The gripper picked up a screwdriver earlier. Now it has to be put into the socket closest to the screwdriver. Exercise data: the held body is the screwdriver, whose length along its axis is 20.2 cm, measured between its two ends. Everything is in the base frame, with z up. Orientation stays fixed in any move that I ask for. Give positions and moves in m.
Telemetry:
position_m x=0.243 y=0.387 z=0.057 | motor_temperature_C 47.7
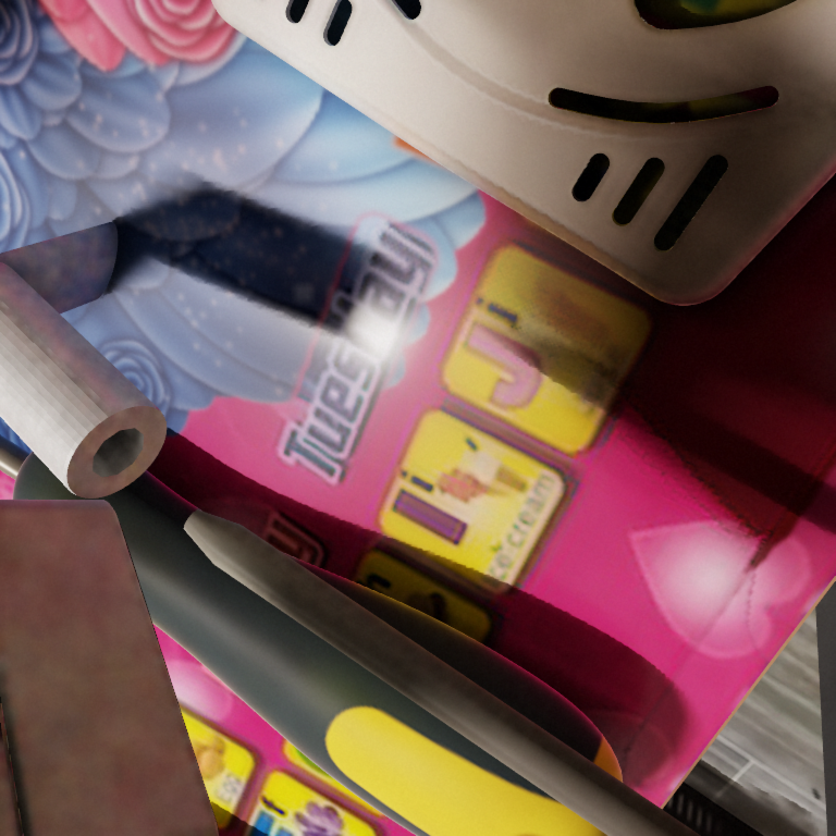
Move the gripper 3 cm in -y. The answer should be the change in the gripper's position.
x=0.000 y=-0.030 z=0.000
